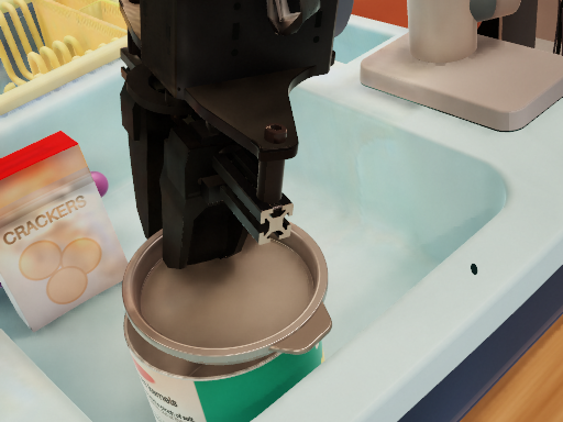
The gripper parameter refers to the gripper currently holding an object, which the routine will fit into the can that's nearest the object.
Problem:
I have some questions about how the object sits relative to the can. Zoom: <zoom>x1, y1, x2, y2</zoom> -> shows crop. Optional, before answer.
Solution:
<zoom>90, 72, 440, 422</zoom>
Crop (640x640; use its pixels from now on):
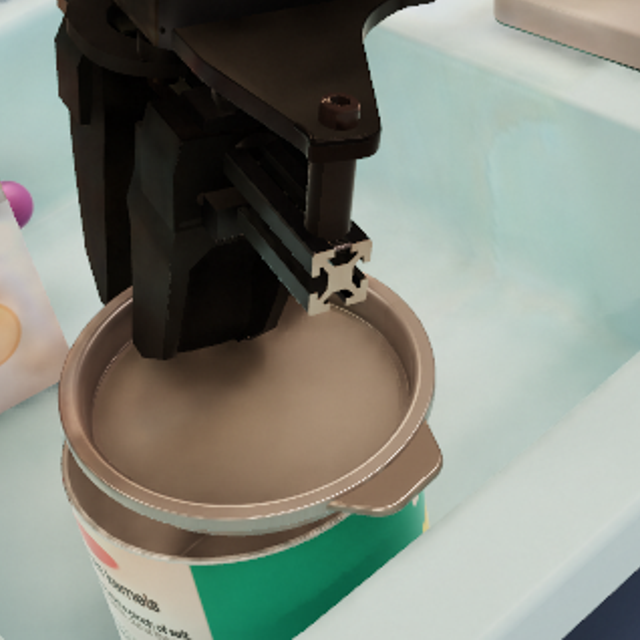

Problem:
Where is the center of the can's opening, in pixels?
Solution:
(234, 424)

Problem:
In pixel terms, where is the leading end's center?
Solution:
(251, 407)

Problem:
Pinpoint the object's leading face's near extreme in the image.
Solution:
(283, 532)

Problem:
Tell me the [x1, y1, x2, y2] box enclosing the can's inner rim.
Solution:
[68, 315, 402, 556]

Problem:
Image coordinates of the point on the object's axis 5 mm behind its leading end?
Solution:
(248, 386)

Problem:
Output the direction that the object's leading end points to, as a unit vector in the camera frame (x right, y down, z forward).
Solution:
[0.05, 0.76, 0.64]

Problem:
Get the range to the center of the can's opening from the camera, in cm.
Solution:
24.0 cm

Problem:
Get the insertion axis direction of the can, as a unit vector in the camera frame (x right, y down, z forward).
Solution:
[0.14, 0.79, 0.60]

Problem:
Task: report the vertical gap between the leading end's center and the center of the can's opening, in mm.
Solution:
4 mm

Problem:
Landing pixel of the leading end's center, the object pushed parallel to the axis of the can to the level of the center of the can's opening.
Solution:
(255, 423)

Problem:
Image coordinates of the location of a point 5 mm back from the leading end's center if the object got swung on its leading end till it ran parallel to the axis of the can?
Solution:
(245, 385)

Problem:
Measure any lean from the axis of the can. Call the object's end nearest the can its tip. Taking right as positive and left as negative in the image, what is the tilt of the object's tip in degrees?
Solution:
-5°

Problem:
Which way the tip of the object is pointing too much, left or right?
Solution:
It points too much to the left.

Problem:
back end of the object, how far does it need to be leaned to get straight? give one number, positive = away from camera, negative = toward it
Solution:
+4°
